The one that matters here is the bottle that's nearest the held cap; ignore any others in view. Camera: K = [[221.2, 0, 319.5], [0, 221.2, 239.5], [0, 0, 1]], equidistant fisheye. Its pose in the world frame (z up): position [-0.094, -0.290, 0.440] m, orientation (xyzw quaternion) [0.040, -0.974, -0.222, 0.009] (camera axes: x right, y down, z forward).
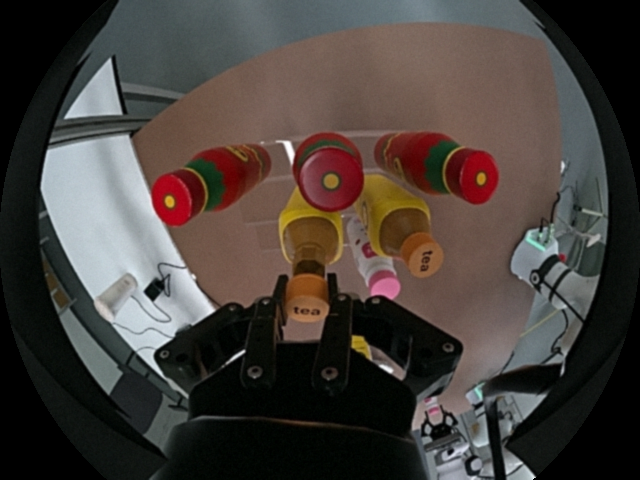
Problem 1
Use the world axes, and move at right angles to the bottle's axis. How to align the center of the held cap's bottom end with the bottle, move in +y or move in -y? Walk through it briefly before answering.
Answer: Move right ≈ -0.4 mm, along [-1.00, 0.01, 0.00]
Move away from the camera ≈ -8.6 mm, along [0.01, 1.00, 0.00]
y: -0.4 × 0.01 + -8.6 × 1.0 = -8.6 mm
=> -y
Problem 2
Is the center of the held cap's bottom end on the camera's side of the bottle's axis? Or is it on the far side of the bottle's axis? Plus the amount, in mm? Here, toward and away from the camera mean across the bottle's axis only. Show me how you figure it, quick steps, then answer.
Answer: Leading end at (307, 287), bottle at (308, 271)
Gap along the axis ≈ 7.3 mm
Pushed straight on, it lands at (308, 281)
Its miss has a component of 9.4 px away from the camera
Scale that way ≈ 1.09 px/mm
Offset = 9.4 / 1.09 = 8.6 mm
=> Far side, 8.6 mm
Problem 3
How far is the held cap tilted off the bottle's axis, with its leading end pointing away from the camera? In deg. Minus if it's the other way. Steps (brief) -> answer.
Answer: If it were straight, the held cap would be seen about 38° from end-on
It's seen about 50° from end-on
Its tail end leans 50 - 38 = 12° away from the camera, so its leading end points towards the camera
=> -12
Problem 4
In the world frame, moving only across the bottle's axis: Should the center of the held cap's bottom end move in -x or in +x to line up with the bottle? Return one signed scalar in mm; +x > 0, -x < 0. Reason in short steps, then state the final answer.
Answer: Move right ≈ -0.4 mm, along [-1.00, 0.01, 0.00]
Move away from the camera ≈ -8.6 mm, along [0.01, 1.00, 0.00]
x: -0.4 × -1.0 + -8.6 × 0.01 = 0.3 mm
=> 0.3
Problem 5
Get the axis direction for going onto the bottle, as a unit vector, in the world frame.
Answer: [0.00, 0.00, -1.00]
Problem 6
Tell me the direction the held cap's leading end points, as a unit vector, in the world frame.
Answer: [0.03, -0.20, -0.98]
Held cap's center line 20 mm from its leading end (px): (307, 309)
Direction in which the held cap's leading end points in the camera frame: [-0.02, -0.61, 0.80]
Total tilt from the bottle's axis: 12°
